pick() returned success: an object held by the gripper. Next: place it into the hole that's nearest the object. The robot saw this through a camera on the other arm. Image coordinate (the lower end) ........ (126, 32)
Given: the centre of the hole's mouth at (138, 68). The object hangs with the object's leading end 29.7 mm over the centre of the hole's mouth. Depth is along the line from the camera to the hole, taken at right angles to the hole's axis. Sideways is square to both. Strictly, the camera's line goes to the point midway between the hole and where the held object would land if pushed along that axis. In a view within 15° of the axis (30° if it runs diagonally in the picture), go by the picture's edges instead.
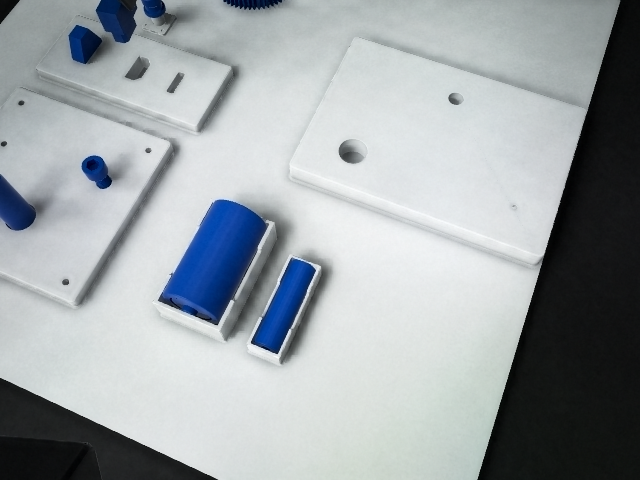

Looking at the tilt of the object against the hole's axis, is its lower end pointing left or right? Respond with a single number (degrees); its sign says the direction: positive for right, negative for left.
0
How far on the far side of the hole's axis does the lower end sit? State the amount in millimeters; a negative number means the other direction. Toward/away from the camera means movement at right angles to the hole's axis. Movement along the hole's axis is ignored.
2
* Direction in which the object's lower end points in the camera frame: [0.01, 0.40, 0.91]
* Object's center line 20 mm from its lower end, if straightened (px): (116, 6)
